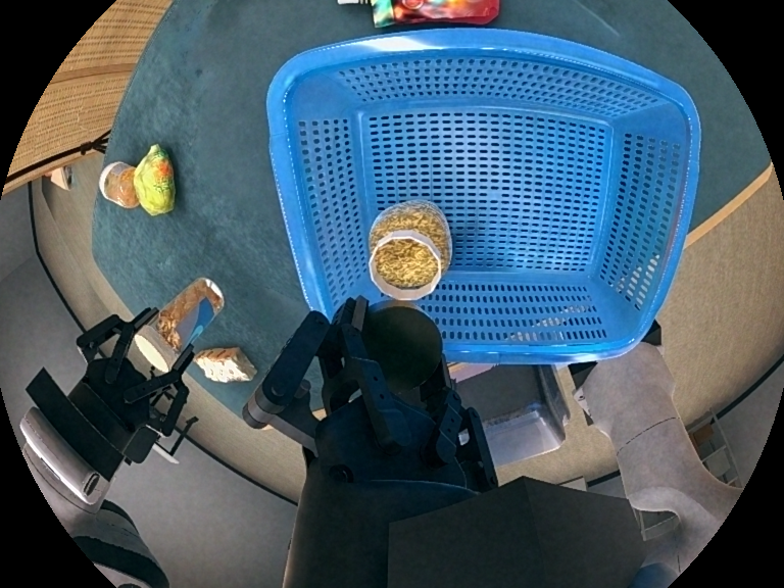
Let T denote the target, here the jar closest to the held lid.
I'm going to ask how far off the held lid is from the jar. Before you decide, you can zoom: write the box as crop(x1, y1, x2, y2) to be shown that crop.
crop(170, 180, 440, 450)
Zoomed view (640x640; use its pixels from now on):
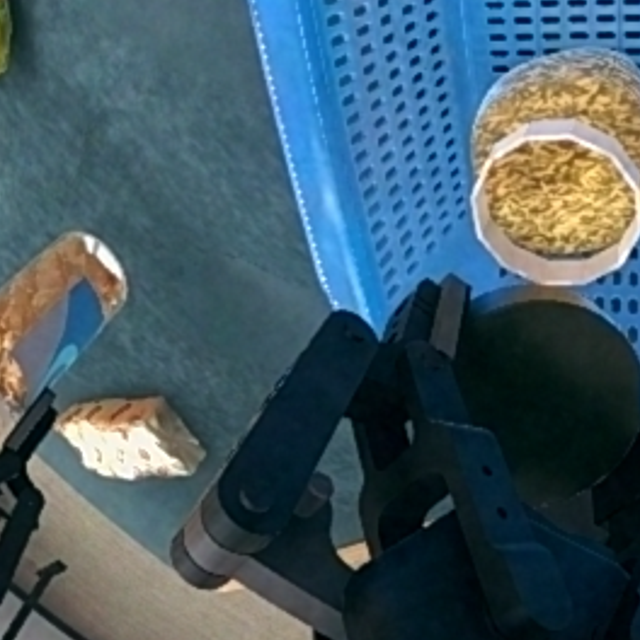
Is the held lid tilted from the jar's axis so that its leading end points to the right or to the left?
Left
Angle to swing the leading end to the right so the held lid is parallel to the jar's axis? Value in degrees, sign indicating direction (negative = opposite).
+15.8
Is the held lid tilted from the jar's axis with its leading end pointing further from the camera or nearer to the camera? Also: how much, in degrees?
21.8 degrees further
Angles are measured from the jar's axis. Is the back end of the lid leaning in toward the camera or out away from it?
toward
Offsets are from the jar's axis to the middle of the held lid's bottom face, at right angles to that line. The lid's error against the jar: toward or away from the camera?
Away
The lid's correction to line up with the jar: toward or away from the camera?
Toward
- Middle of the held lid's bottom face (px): (524, 386)
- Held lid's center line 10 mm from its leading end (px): (530, 401)
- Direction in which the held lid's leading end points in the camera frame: [-0.18, -0.26, 0.95]
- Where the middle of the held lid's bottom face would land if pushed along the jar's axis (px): (547, 289)
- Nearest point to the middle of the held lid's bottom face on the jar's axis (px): (531, 304)
